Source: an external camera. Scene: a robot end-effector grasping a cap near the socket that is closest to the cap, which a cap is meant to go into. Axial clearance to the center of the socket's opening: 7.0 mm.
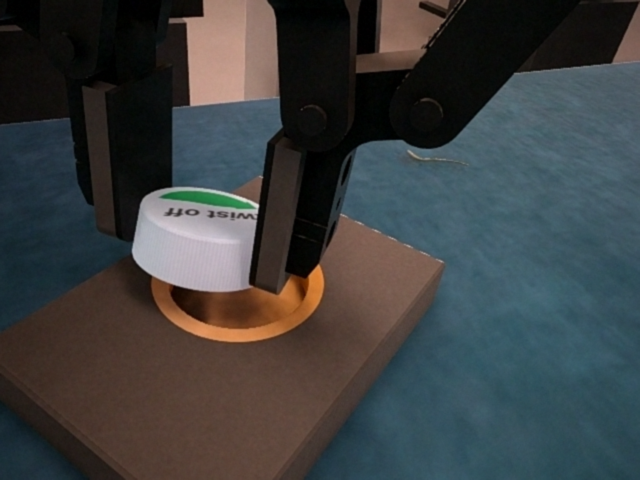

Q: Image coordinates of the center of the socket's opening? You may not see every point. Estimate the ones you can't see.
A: (239, 276)

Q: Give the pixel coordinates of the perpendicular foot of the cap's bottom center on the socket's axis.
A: (240, 255)

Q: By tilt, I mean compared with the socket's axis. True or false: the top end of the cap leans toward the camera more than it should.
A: False

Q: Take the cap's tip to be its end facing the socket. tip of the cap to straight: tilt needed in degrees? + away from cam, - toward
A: +14°

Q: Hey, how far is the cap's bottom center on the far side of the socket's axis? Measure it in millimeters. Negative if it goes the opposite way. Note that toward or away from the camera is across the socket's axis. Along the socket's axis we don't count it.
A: -0.5

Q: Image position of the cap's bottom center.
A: (203, 257)

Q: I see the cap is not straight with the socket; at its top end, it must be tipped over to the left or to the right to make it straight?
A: It must be tipped to the left.

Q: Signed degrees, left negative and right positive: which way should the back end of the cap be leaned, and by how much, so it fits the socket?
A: -10°

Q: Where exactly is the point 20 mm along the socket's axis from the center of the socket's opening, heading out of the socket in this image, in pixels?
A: (241, 212)

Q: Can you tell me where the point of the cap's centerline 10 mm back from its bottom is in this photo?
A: (210, 220)

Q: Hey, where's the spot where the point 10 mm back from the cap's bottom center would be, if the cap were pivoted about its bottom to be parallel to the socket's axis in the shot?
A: (202, 224)

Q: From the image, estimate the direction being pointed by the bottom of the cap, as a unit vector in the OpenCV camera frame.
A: [-0.24, 0.90, 0.37]

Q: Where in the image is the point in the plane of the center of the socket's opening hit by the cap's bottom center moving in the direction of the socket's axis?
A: (204, 278)

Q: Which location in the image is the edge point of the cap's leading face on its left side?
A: (132, 247)

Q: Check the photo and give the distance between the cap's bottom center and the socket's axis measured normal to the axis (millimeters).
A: 8.9 mm
